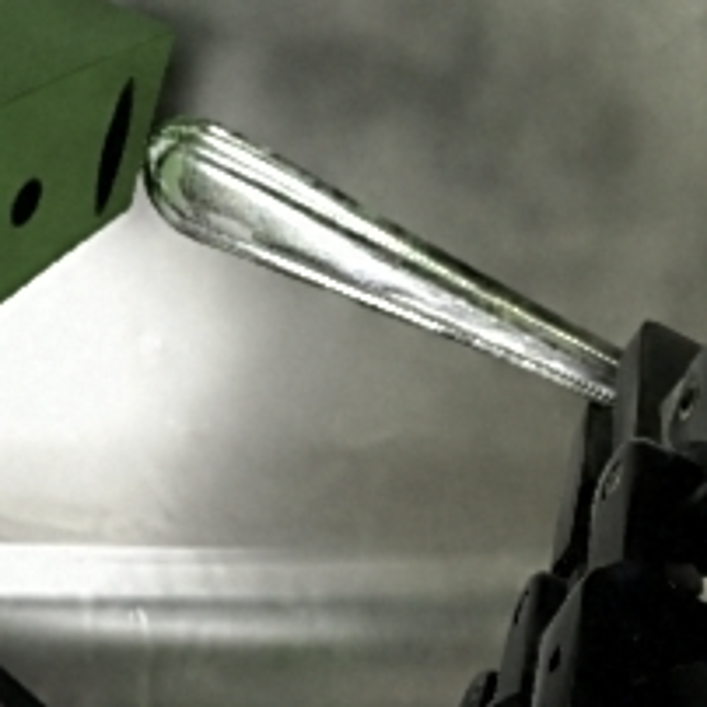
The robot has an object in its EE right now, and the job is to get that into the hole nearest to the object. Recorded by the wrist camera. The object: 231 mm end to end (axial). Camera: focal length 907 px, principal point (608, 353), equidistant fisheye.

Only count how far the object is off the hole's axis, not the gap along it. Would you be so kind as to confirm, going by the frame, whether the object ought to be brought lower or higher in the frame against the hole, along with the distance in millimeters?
Lower, 2 mm
